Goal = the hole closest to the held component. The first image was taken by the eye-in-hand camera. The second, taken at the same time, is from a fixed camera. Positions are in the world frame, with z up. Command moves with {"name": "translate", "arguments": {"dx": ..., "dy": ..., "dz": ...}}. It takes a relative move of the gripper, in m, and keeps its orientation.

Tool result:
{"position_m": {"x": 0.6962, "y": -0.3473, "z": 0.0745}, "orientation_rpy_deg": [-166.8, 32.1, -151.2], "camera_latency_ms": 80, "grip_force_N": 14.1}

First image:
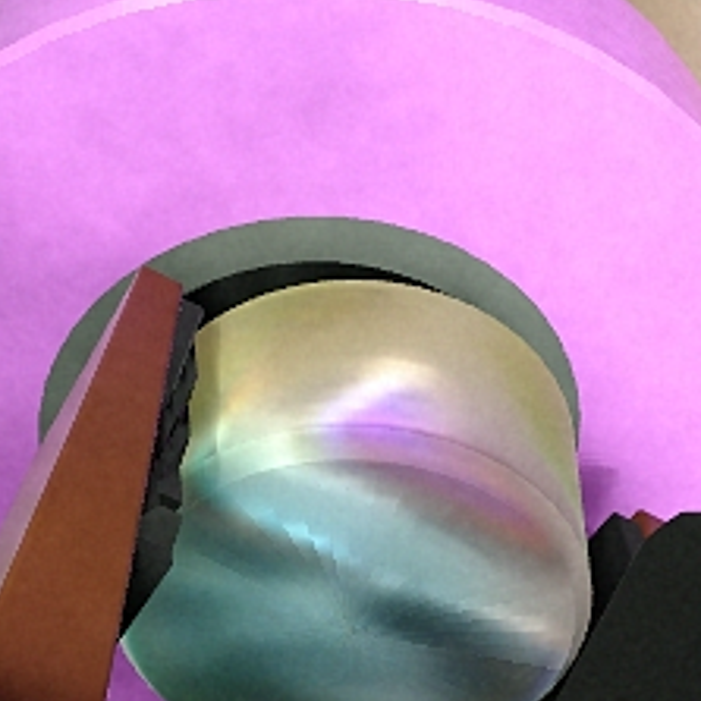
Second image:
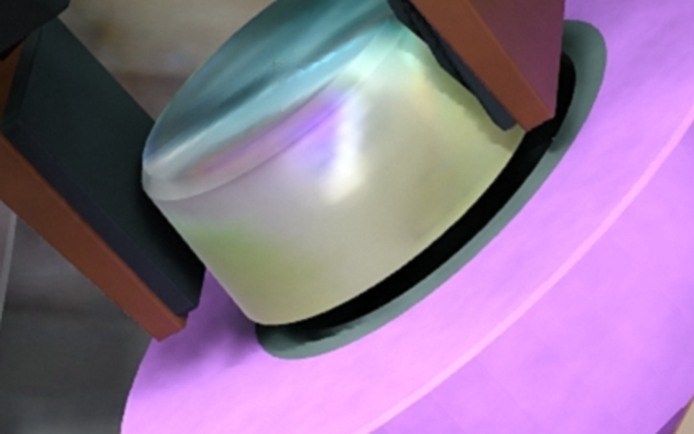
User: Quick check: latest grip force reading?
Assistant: 14.1 N
